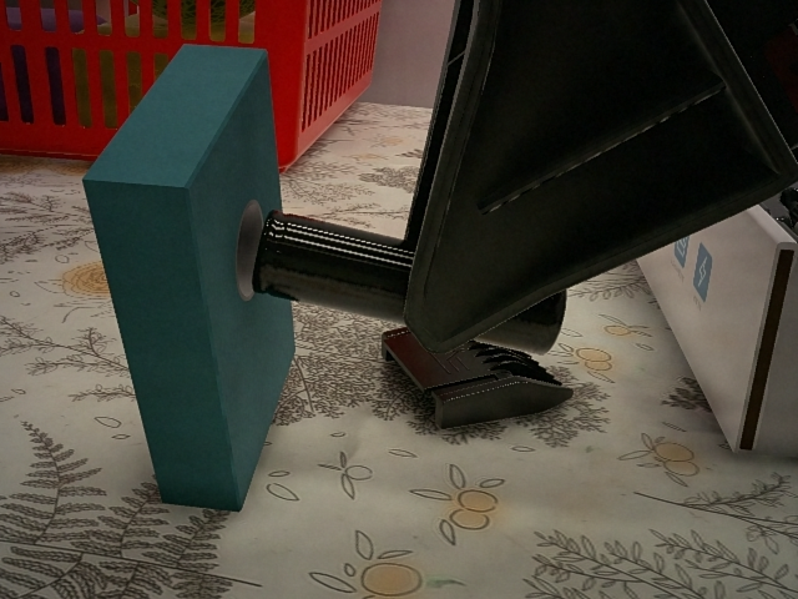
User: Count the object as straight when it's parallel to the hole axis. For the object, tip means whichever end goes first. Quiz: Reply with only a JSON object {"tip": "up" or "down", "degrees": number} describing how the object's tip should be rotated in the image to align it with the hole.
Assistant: {"tip": "down", "degrees": 8.0}
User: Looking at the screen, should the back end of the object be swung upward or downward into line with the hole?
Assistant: upward
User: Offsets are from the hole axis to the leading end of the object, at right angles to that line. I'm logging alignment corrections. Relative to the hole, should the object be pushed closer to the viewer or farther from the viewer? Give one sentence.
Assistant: It should be pushed farther from the viewer.
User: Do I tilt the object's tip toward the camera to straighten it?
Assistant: No.
